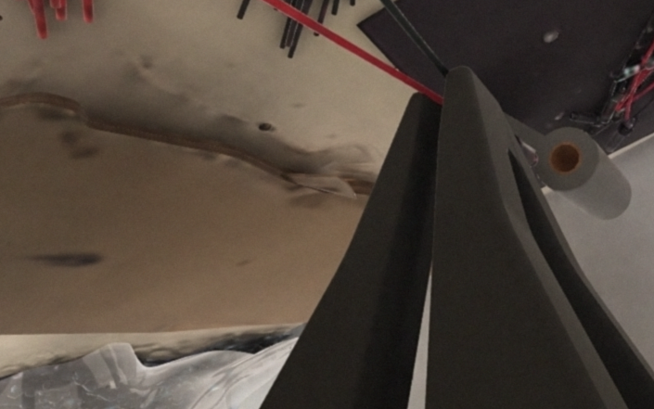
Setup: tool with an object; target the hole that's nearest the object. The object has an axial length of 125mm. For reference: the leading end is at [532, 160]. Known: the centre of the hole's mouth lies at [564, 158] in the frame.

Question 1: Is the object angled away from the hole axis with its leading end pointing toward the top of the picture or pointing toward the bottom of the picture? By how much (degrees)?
1 degree up

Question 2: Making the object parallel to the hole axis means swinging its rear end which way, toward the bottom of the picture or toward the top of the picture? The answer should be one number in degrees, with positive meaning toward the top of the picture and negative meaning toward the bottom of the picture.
1

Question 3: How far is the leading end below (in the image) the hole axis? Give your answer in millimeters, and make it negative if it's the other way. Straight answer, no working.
3

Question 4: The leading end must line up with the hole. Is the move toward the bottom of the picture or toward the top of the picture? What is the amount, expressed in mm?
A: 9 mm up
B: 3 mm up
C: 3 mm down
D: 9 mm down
B
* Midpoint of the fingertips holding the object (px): [454, 96]
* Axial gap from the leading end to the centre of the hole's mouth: 11 mm
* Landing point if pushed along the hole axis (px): [548, 172]
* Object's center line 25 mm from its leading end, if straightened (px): [486, 125]
